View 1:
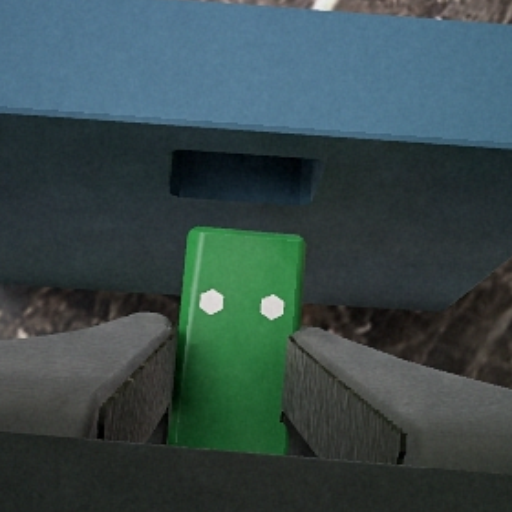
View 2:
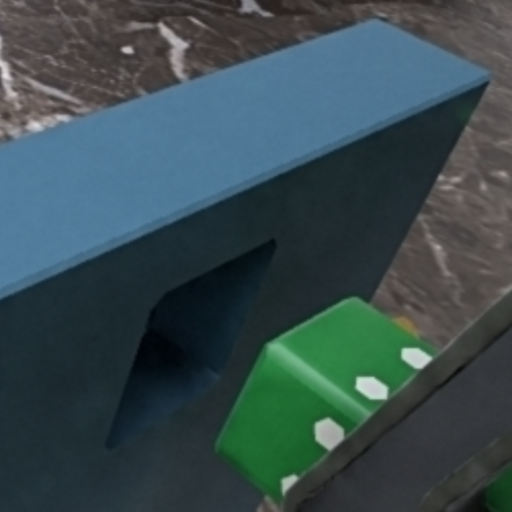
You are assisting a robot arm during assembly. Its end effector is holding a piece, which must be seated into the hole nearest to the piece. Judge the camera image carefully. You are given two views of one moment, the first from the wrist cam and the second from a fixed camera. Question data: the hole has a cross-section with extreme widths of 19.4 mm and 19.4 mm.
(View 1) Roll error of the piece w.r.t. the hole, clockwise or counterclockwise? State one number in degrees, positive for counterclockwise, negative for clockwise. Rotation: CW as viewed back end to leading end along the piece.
1

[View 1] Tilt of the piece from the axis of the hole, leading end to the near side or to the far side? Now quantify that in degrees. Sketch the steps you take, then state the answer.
Leading end at (245, 242)
20 mm back along its center line: (232, 405)
If it were straight, that would be at (236, 405)
The difference has a component of 0.5 px to the far side
At about 0.89 px/mm, that's 0.5 / 0.89 = 0.6 mm
Its back end leans asin(0.6 / 20) = 2° that way, so its leading end points to the near side
Final answer: 2° to the near side

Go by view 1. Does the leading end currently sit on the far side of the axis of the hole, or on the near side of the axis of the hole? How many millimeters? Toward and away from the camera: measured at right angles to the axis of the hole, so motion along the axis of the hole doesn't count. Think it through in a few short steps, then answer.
View 1: leading end at (245, 242), hole at (243, 179)
View 2: leading end at (278, 372), hole at (189, 347)
Let g be the gap along the axis, d the offset away from view 1's camera, and s the offset to the right in view 1
s ≈ 0.7 mm
In view 1 it looks 7.7 mm out along the axis: 0.95 g + 0.32 d = 7.7
In view 2 it looks -2.8 mm across the axis (down is positive): 0.76 d - 0.65 s = -2.8
Solving: g = 9.1 mm, d = -3.1 mm
Final answer: 3.1 mm to the near side
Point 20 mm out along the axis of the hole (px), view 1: (235, 332)
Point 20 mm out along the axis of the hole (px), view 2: (358, 467)
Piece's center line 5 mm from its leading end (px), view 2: (321, 404)
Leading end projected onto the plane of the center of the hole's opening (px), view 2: (202, 320)
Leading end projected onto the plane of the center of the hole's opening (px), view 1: (249, 172)

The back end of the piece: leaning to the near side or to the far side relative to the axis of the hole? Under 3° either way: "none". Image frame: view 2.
none
